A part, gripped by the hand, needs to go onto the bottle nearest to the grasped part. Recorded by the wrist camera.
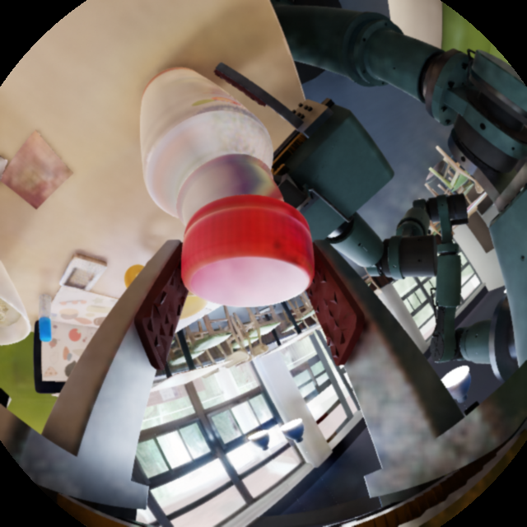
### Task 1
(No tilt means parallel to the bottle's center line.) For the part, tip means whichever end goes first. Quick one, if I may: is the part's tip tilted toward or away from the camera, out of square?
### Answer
Away
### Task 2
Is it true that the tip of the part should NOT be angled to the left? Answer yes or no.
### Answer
no
